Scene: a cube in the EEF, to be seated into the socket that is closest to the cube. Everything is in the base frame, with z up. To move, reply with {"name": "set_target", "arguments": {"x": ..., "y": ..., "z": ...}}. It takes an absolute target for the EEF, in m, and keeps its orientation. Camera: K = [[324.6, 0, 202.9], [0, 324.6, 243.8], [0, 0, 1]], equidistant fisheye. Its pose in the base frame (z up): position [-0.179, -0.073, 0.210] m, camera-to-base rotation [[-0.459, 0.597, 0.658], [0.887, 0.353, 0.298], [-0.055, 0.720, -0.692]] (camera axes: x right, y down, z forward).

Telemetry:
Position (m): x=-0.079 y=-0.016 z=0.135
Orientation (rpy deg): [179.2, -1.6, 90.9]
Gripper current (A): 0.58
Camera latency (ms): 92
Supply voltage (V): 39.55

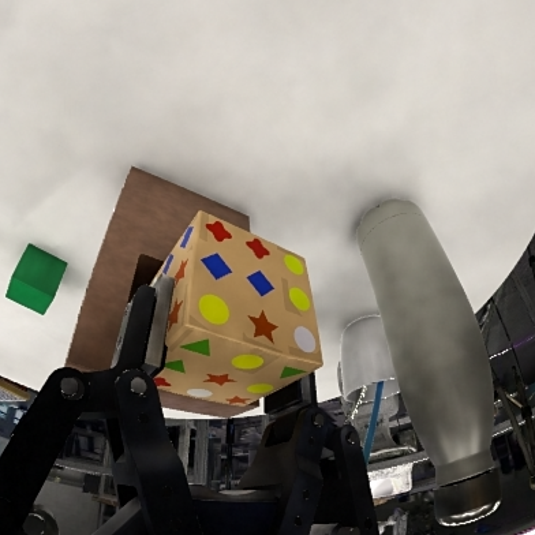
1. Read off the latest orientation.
[179.2, -1.6, 90.9]

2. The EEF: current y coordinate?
-0.016

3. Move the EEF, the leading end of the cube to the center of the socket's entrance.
{"name": "set_target", "arguments": {"x": -0.059, "y": -0.018, "z": 0.104}}
